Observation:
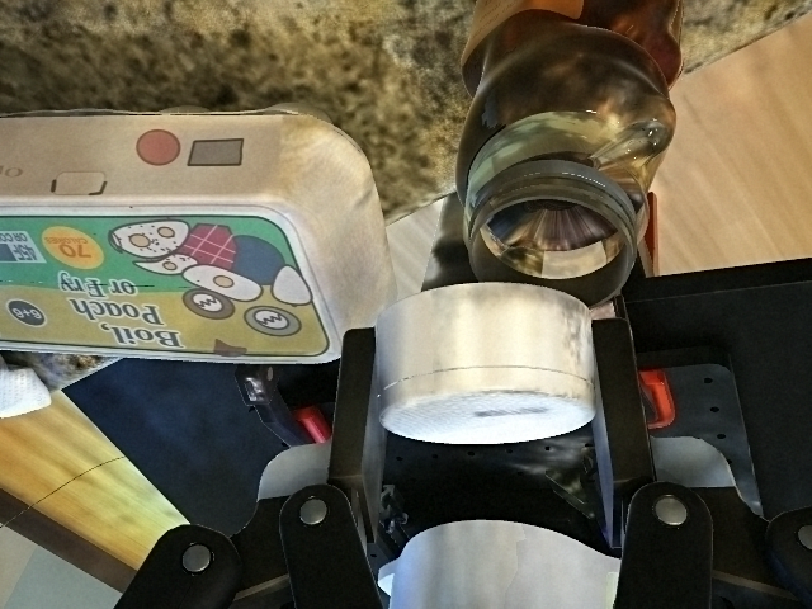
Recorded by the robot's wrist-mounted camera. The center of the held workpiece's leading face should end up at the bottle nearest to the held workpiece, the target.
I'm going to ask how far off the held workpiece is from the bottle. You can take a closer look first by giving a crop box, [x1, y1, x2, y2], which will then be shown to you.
[310, 90, 710, 490]
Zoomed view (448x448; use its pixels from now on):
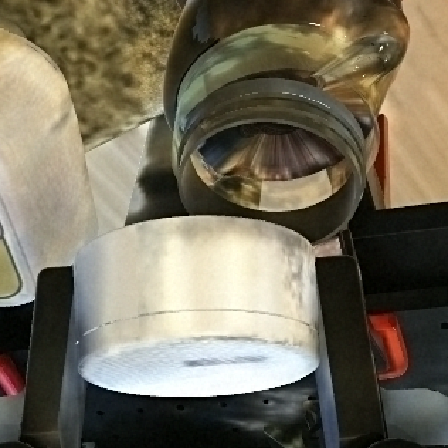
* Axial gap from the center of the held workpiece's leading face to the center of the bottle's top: 19.2 mm
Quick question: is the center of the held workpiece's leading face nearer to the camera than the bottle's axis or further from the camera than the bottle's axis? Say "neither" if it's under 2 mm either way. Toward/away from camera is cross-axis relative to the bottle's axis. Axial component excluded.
neither
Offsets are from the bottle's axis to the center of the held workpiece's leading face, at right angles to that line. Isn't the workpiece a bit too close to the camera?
No
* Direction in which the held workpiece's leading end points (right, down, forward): [-0.01, -0.93, 0.37]
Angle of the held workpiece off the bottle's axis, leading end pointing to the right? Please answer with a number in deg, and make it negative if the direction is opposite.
-11
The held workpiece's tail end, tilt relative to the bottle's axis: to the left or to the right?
Right
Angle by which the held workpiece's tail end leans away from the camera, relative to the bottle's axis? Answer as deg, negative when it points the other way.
+22
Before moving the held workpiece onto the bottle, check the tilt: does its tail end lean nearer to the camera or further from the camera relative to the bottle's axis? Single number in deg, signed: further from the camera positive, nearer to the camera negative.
+22
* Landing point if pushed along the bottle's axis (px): (205, 186)
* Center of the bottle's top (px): (267, 189)
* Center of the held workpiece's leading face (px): (192, 262)
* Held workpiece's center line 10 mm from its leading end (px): (195, 318)
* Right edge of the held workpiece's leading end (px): (313, 258)
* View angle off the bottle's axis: 43 degrees
